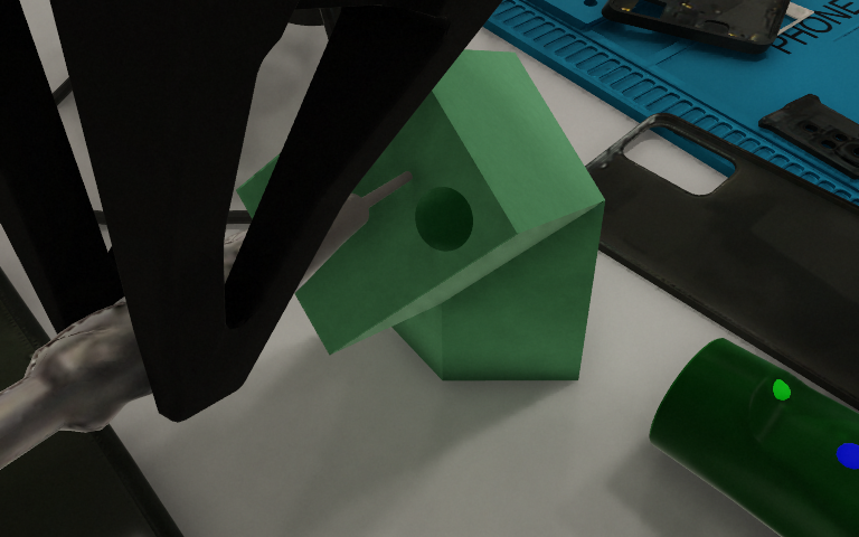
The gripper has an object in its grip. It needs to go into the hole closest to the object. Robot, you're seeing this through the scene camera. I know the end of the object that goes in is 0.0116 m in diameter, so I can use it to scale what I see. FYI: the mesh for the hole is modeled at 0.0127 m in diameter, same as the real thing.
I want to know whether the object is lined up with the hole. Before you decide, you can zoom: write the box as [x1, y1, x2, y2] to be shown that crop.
[270, 30, 530, 290]
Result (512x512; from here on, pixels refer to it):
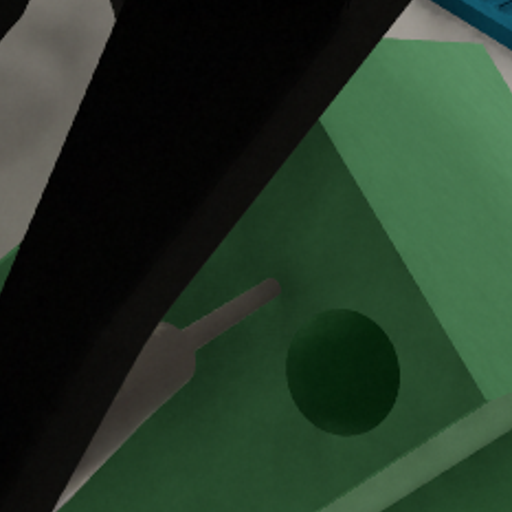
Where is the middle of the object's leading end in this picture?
x=272, y=287
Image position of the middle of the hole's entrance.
x=342, y=372
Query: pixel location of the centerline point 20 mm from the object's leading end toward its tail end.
x=154, y=362
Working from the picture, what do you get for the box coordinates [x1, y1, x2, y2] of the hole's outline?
[286, 309, 399, 435]
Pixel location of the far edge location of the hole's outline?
x=287, y=385
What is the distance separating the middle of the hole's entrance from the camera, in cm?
18.2 cm
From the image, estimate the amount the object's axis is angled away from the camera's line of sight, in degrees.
40 degrees
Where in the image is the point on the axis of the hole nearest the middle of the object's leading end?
x=337, y=374
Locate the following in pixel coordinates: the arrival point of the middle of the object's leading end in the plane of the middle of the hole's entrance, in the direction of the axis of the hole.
x=277, y=286
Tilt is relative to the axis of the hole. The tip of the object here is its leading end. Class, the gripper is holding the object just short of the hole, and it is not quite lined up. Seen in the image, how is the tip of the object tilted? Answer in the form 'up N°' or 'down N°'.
up 13°
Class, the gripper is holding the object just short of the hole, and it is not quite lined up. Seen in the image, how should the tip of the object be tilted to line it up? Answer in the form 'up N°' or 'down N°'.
down 13°
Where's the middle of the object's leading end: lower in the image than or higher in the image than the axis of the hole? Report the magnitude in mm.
Higher, 9.8 mm
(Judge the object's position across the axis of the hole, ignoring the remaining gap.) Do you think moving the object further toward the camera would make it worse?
No
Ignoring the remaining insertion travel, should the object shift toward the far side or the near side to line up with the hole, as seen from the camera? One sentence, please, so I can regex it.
It should shift toward the near side.
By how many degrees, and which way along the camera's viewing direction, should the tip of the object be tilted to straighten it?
9° away from the camera
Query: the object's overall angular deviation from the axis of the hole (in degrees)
16 degrees
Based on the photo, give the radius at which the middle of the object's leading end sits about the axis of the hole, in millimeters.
10.9 mm
